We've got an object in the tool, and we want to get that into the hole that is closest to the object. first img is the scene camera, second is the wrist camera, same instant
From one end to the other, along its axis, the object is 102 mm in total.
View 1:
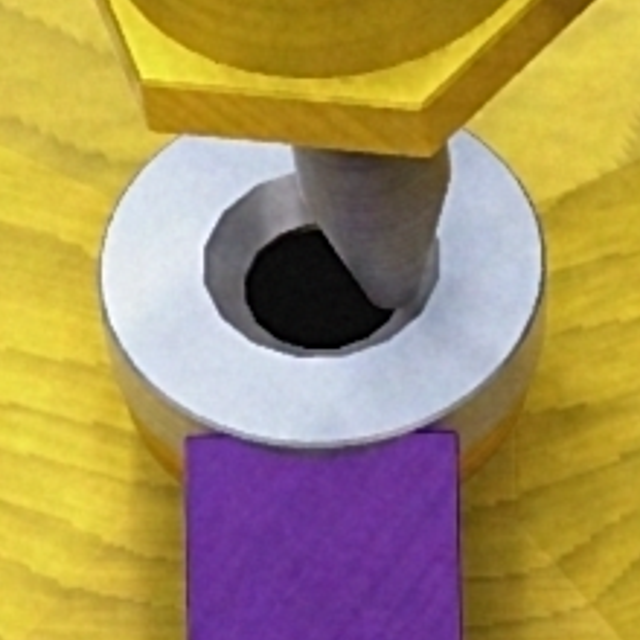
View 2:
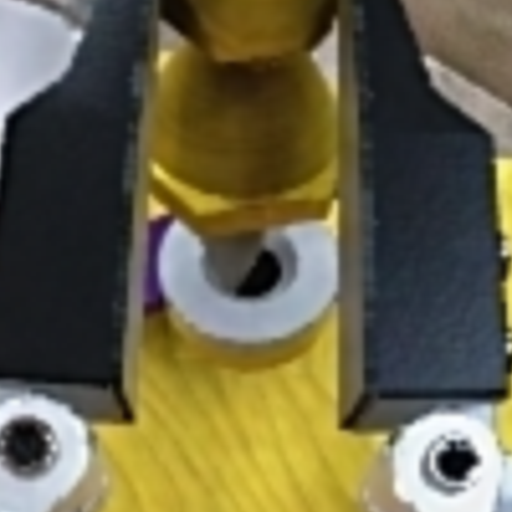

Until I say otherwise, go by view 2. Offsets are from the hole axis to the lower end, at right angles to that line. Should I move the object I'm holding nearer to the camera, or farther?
I should move it farther.

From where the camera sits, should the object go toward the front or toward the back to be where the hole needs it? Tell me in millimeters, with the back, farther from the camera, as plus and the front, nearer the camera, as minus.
+4.6 mm

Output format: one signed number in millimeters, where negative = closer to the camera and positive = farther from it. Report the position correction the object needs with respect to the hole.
4.6

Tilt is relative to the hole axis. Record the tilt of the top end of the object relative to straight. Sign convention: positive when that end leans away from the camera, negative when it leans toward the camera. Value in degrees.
4°

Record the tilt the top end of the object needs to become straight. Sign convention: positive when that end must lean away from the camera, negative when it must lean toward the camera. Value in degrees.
-4°

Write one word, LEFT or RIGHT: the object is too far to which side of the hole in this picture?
LEFT
